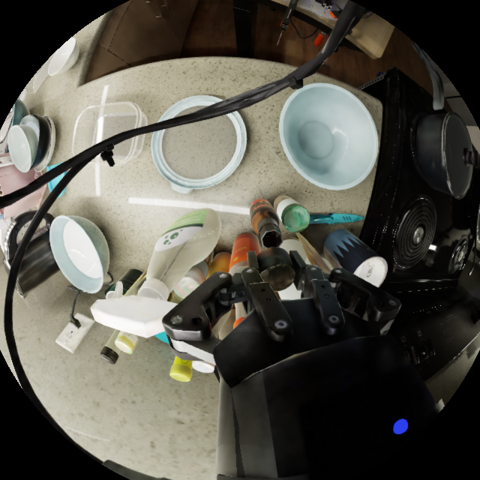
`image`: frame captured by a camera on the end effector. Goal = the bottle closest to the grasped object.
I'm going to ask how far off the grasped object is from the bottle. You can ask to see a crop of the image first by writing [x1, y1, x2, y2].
[210, 190, 310, 290]
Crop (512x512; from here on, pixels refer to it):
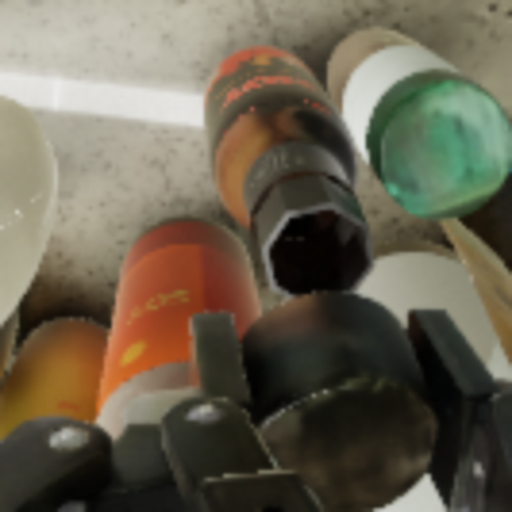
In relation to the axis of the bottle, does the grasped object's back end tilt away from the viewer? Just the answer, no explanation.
Yes
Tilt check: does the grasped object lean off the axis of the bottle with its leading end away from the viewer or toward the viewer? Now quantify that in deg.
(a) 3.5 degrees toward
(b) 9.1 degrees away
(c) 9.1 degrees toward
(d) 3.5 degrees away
c
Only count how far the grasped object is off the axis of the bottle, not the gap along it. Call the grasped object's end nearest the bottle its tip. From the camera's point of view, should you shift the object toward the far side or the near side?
The far side
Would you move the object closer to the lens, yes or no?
No
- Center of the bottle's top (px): (319, 256)
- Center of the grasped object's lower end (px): (321, 364)
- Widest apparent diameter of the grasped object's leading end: 181 px
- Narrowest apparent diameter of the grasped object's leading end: 137 px
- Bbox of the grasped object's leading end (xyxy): [231, 290, 410, 430]
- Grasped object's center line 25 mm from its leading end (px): (343, 459)
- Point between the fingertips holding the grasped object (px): (316, 358)
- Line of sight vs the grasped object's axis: 40.6 degrees
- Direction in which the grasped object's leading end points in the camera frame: [-0.01, -0.54, 0.84]
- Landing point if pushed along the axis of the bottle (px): (289, 247)
